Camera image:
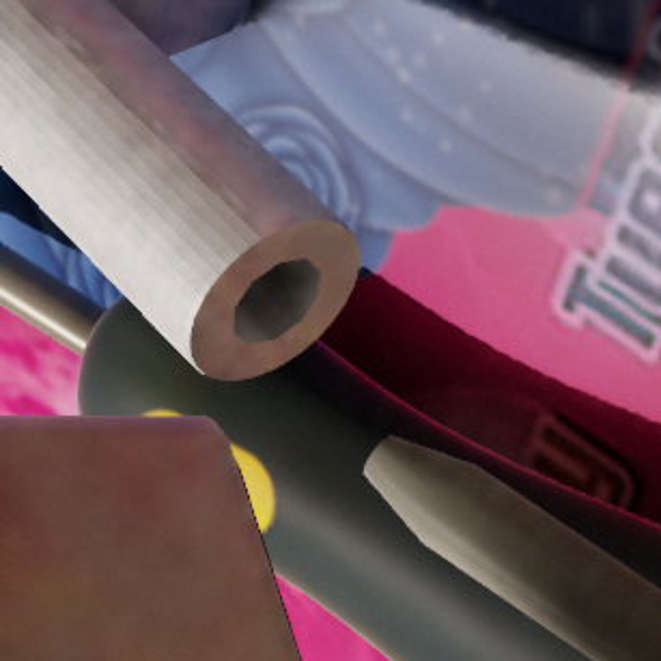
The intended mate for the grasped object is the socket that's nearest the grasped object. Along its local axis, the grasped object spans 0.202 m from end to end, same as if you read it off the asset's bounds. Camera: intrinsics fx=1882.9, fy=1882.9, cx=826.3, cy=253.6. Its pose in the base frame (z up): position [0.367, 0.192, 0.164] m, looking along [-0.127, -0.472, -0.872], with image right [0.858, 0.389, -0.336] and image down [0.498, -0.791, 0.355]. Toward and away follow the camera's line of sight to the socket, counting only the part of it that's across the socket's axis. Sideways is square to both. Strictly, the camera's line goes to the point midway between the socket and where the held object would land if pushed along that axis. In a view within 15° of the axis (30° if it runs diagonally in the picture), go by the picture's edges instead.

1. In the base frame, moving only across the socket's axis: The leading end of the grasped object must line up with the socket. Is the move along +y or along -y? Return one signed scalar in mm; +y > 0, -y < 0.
-12
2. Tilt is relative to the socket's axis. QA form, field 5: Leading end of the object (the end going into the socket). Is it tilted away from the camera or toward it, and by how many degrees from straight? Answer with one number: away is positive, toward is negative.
-12°
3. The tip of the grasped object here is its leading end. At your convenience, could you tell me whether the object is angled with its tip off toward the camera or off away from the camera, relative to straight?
Toward
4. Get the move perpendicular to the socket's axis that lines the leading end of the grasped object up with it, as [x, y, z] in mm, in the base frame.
[5.0, -12.5, -15.4]
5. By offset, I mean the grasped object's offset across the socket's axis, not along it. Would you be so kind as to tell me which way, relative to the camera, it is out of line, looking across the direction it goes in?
Toward the camera
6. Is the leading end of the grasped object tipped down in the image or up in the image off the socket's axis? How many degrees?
Down, 10°
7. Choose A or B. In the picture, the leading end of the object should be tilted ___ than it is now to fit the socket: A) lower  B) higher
B
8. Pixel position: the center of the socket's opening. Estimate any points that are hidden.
(277, 301)
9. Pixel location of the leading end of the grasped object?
(378, 454)
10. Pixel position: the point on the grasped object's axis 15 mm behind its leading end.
(561, 580)
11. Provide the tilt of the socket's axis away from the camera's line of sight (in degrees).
56°
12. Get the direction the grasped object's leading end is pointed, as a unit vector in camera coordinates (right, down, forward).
[-0.83, -0.53, 0.15]
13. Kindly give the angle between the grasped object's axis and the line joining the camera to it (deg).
73°
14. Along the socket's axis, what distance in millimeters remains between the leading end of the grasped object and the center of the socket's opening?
28 mm
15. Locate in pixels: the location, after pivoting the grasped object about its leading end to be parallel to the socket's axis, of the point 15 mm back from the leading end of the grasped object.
(525, 602)
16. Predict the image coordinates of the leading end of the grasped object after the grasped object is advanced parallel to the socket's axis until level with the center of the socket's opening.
(138, 213)
